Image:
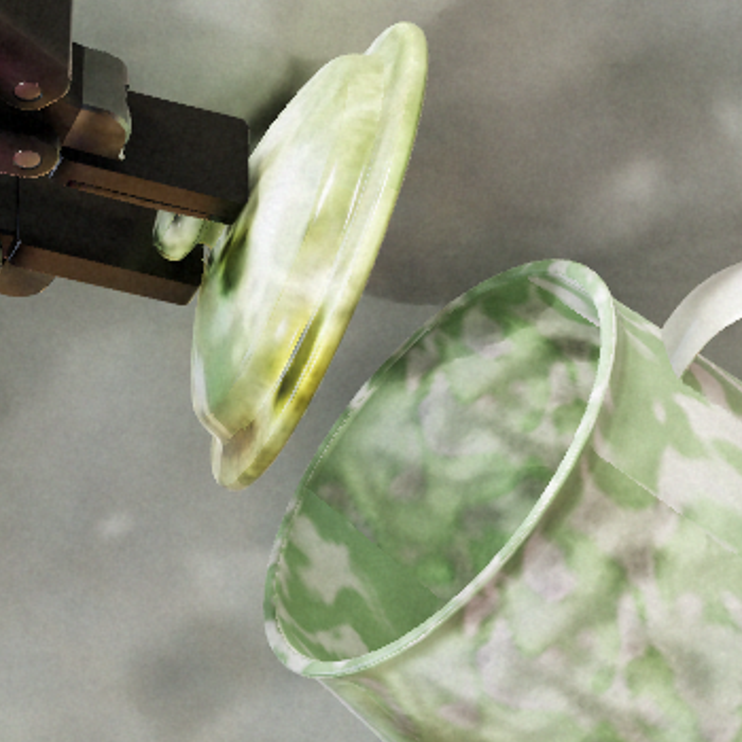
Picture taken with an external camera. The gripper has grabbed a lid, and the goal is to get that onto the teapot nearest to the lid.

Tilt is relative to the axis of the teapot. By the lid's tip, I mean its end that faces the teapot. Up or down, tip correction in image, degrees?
Down 16°
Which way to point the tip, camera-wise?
Away from the camera.
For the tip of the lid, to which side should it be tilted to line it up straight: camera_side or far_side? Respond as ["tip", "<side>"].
["tip", "far_side"]
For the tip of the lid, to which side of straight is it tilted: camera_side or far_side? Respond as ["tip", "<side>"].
["tip", "camera_side"]
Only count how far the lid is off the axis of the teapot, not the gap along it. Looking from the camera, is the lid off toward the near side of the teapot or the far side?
Far side
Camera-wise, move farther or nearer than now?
Nearer
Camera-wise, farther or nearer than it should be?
Farther
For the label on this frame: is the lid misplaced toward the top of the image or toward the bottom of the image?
Top
